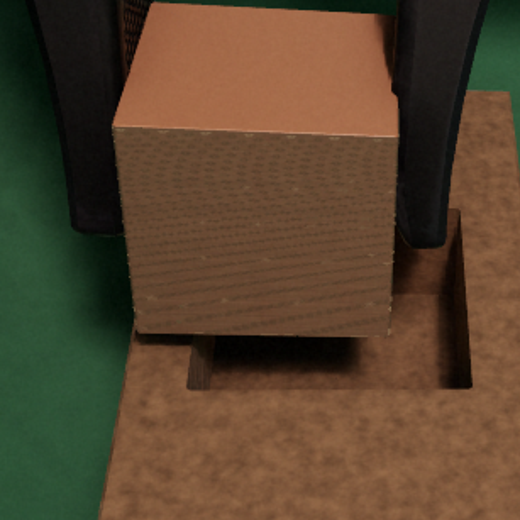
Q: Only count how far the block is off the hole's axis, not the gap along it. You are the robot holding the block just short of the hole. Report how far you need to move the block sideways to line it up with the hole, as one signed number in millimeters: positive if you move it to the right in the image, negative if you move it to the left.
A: +8 mm
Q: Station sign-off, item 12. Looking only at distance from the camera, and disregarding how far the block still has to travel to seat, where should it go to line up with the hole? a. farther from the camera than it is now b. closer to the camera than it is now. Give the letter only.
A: b
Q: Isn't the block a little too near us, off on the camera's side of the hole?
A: No
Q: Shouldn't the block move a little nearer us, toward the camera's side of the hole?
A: Yes
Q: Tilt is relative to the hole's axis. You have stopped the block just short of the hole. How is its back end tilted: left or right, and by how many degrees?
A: Right, 2°
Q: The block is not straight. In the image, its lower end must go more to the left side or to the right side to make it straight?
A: right
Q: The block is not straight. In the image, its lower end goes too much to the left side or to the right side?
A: left
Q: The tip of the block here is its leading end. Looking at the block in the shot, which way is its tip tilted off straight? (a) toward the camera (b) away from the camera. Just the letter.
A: a
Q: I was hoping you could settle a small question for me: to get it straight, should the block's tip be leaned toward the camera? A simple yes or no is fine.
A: No
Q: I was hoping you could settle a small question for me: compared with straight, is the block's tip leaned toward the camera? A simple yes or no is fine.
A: Yes
